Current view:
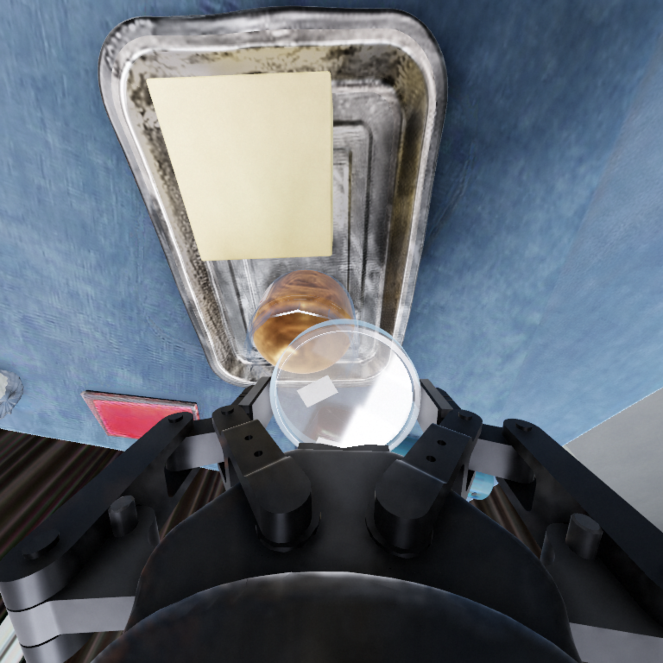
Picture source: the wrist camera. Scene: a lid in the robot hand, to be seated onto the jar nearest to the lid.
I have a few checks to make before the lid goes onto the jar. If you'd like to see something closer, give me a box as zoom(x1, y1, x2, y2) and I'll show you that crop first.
zoom(140, 250, 520, 630)
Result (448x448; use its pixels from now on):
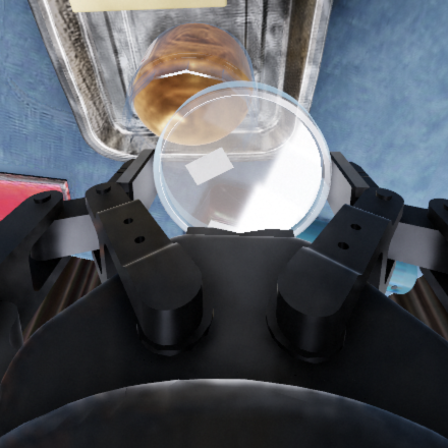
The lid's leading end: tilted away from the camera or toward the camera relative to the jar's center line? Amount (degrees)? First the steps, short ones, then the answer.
Leading end at (241, 161)
10 mm back along its center line: (240, 170)
If it were straight, that would be at (242, 176)
The difference has a component of 5.1 px toward the camera
At about 1.44 px/mm, that's 5.1 / 1.44 = 3.5 mm
Its back end leans asin(3.5 / 10) = 20° that way, so its leading end points away from the camera
Answer: Away, 20 deg
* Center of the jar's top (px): (190, 127)
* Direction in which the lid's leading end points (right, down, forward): [0.06, -0.21, 0.97]
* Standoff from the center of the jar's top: 26.7 mm
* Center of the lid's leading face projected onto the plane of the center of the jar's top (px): (238, 127)
